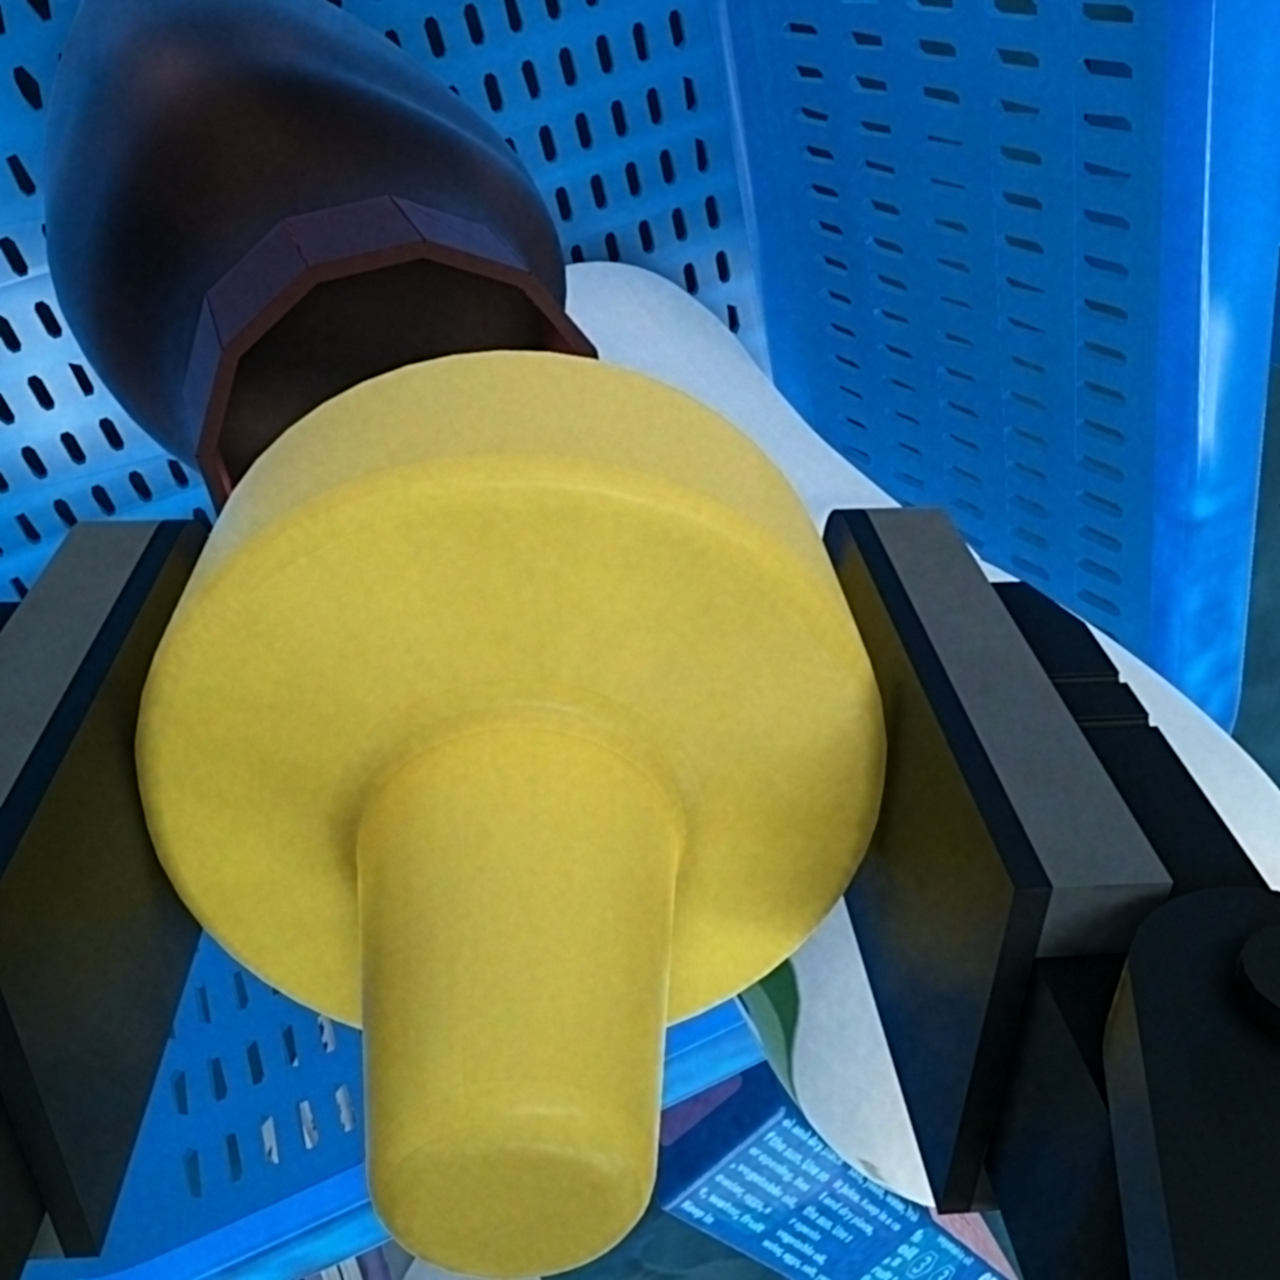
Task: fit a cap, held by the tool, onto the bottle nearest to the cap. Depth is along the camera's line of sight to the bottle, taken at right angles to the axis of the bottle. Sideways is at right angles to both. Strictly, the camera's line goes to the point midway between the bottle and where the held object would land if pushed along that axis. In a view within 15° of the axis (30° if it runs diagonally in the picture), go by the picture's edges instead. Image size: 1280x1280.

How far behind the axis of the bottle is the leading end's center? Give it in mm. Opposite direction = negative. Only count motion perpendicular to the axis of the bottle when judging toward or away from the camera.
0
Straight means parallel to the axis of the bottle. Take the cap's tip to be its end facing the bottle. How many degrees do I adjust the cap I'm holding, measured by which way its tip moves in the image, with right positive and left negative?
-15°
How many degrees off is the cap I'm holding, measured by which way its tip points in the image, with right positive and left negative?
15°
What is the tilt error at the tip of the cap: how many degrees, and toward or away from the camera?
7° away from the camera
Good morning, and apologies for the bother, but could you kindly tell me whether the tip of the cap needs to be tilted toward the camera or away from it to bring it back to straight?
Toward
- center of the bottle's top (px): [415, 450]
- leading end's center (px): [522, 652]
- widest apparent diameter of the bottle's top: 416 px
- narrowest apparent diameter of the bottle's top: 376 px
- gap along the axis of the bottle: 32 mm
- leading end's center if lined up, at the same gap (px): [523, 652]
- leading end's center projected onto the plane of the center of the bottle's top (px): [414, 450]
